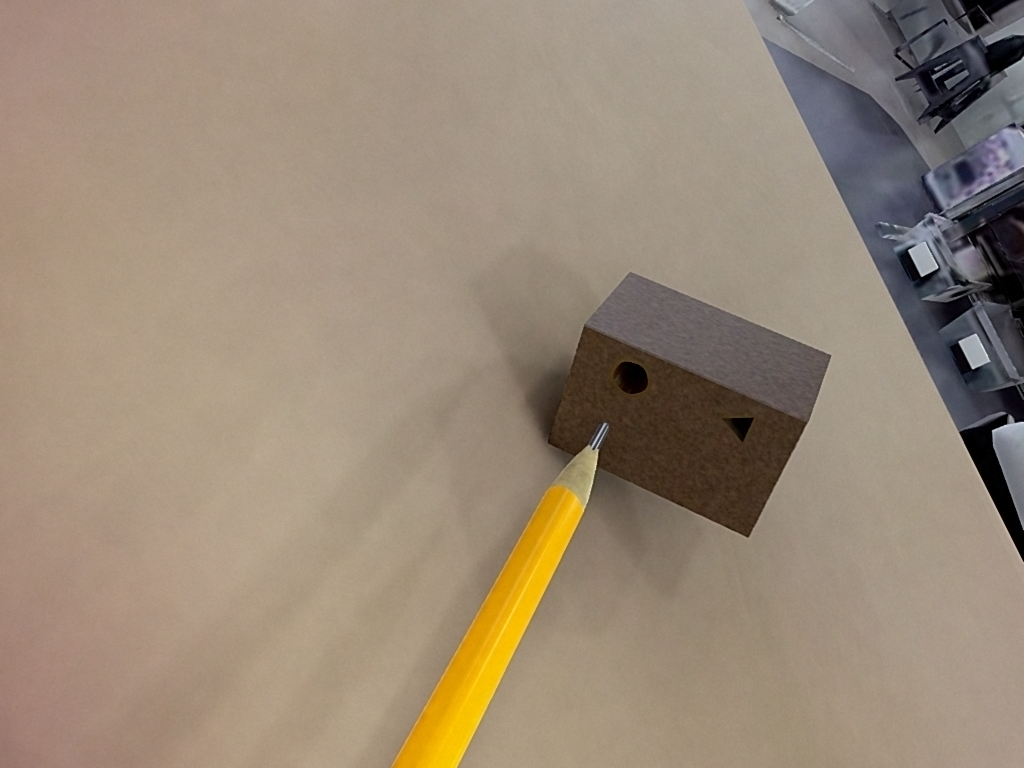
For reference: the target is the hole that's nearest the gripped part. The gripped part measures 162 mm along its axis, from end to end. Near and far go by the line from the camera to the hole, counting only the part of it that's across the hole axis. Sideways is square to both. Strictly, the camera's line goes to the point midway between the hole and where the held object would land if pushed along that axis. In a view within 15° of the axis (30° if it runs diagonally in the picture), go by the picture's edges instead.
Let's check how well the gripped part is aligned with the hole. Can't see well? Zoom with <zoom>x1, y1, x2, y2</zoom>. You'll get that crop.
<zoom>490, 320, 690, 520</zoom>
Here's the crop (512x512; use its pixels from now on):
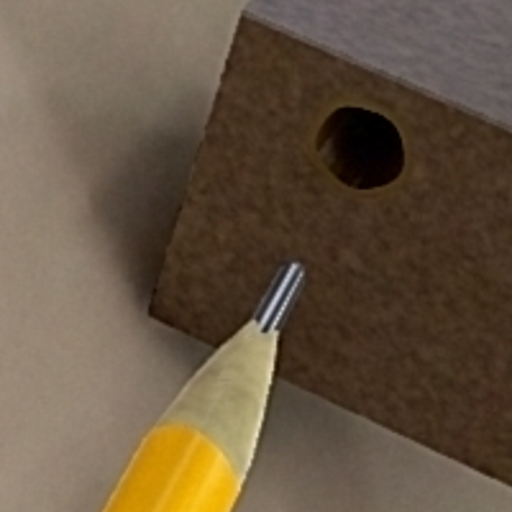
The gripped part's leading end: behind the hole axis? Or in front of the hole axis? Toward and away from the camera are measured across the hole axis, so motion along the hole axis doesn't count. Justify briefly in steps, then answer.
Leading end at [296, 266], hole at [360, 148]
Gap along the axis ≈ 16.2 mm
Pushed straight in, it lands at [365, 166]
Its miss has a component of 11.8 px away from the viewer
Scale that way ≈ 10.61 px/mm
Offset = 11.8 / 10.61 = 1.1 mm
Final answer: Behind
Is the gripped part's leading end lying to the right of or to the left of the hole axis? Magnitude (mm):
Right, 1.2 mm
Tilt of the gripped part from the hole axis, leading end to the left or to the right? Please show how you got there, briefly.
Leading end at [296, 266]
20 mm back along its center line: [214, 421]
If it were straight, that would be at [196, 411]
The difference has a component of 20.5 px to the right
At about 14.97 px/mm, that's 20.5 / 14.97 = 1.4 mm
Its back end leans asin(1.4 / 20) = 4° that way, so its leading end points to the left
Final answer: Left
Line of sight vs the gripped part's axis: 36 degrees
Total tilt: 4 degrees
